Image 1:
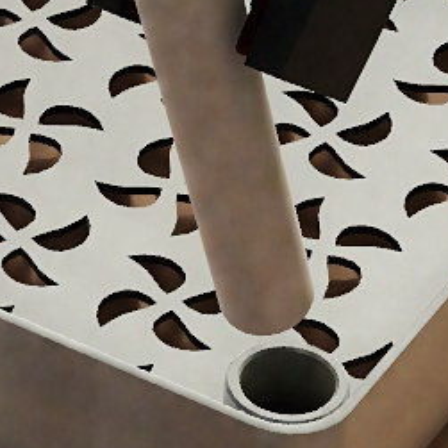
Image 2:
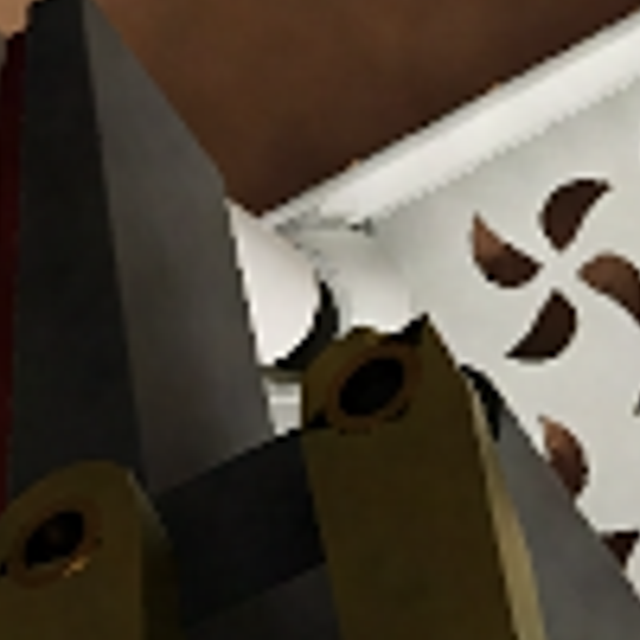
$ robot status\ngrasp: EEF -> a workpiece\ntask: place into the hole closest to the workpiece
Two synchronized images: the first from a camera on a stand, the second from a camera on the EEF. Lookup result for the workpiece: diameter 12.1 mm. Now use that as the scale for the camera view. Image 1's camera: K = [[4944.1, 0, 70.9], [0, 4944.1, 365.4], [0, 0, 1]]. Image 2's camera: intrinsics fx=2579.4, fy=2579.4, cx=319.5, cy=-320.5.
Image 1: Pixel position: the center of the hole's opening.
(287, 380)
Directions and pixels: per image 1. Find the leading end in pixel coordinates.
(267, 295)
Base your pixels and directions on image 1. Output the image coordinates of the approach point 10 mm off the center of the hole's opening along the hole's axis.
(293, 321)
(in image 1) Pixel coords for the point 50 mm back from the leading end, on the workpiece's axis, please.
(208, 72)
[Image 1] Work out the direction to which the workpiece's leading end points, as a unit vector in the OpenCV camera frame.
[0.17, 0.51, 0.84]
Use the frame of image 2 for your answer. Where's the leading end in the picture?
(260, 302)
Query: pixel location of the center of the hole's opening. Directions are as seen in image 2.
(277, 319)
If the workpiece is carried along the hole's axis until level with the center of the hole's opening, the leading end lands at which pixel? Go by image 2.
(299, 293)
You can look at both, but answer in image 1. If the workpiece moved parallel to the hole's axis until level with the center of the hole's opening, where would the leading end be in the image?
(260, 376)
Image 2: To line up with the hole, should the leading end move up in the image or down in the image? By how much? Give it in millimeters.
Down, 2.0 mm
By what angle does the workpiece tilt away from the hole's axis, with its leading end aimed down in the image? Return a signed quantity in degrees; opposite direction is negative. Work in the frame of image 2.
21
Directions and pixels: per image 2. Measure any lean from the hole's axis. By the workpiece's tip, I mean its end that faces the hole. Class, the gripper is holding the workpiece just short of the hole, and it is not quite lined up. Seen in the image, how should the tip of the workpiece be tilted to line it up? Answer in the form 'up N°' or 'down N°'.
up 21°
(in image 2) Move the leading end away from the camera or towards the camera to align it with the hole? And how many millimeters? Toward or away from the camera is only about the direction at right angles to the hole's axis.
Away, 3.0 mm
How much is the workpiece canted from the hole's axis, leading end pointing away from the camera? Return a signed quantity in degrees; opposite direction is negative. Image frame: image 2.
-3
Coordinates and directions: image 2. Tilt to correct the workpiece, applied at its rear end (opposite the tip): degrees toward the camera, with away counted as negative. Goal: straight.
3°
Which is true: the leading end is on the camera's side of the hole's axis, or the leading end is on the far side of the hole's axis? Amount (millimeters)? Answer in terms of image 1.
Far side, 0.3 mm
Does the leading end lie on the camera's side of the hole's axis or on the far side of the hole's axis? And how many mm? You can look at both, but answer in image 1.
Far side, 0.3 mm
